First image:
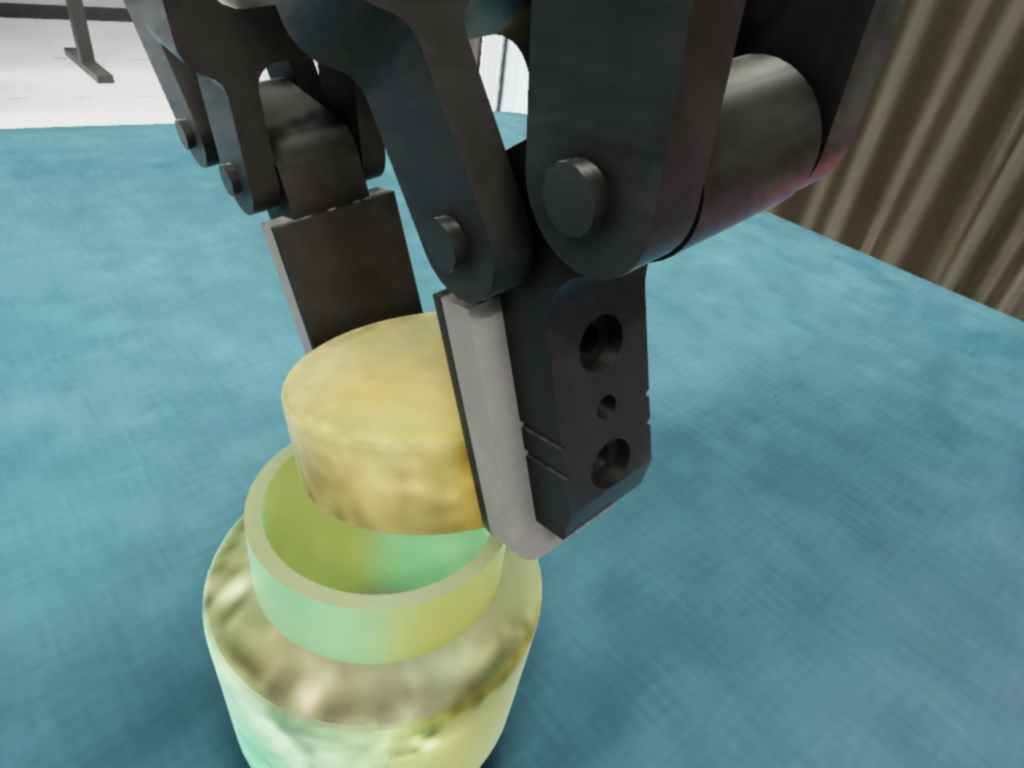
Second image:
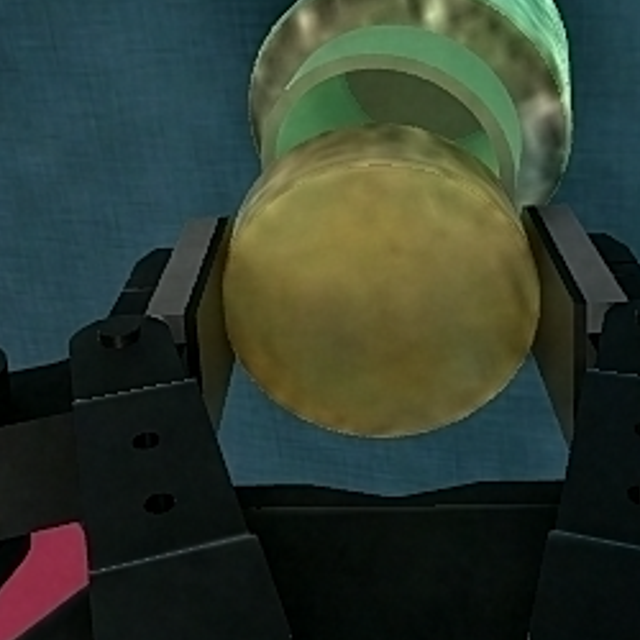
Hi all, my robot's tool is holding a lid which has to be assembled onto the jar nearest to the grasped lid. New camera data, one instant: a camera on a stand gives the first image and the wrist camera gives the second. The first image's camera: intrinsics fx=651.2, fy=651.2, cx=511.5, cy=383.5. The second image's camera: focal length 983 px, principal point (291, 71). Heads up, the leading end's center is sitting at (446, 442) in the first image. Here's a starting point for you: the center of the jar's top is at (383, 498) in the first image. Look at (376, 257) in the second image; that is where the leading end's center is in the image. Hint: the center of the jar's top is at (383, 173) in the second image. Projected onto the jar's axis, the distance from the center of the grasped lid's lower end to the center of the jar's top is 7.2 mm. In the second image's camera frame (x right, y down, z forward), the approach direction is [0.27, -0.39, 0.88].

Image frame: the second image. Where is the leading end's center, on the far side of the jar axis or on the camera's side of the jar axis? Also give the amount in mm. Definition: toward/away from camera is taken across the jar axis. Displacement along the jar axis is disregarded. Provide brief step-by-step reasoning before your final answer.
The second image: leading end at (376, 257), jar at (383, 173)
The first image: leading end at (446, 442), jar at (383, 498)
Let g be the gap along the axis, d the offset away from the second image's camera, and s the offset to the right in the second image
s ≈ 3.7 mm
In the second image it looks 13.0 mm out along the axis: 0.51 g + 0.86 d - 0.02 s = 13.0
In the first image it looks 9.1 mm out along the axis: 0.7 g + 0.13 d + 0.7 s = 9.1
Solving: g = 7.3 mm, d = 10.9 mm
Answer: far side, 10.9 mm

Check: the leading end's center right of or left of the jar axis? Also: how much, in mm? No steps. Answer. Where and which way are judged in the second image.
right, 3.7 mm

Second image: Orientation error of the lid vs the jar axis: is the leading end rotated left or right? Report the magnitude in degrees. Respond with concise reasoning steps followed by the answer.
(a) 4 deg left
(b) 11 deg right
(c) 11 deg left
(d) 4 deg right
Leading end at (376, 257)
10 mm back along its center line: (378, 291)
If it were straight, that would be at (363, 294)
The difference has a component of 12.7 px right
At about 6.66 px/mm, that's 12.7 / 6.66 = 1.9 mm
Its tail end leans asin(1.9 / 10) = 11° that way, so its leading end points left
Answer: c

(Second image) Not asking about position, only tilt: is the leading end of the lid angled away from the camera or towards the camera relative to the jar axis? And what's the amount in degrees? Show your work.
Leading end at (376, 257)
10 mm back along its center line: (378, 291)
If it were straight, that would be at (363, 294)
The difference has a component of 7.0 px towards the camera
At about 5.31 px/mm, that's 7.0 / 5.31 = 1.3 mm
Its tail end leans asin(1.3 / 10) = 7° that way, so its leading end points away from the camera
Answer: away, 7 deg

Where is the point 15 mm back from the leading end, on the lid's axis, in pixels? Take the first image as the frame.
(436, 361)

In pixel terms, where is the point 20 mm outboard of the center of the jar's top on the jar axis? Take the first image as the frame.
(385, 400)

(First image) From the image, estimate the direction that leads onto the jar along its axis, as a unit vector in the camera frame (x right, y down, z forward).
[-0.13, 0.81, 0.57]

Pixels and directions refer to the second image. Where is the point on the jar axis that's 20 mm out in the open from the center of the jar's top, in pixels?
(357, 239)

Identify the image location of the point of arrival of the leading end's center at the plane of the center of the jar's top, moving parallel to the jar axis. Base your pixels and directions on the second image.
(385, 233)

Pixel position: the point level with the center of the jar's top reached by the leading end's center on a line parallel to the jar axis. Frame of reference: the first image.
(443, 474)

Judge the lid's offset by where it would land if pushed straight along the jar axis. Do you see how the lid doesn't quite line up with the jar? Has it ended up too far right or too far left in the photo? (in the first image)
It's ended up too far right.

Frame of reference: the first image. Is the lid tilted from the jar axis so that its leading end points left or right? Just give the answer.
right

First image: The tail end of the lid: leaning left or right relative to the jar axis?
left
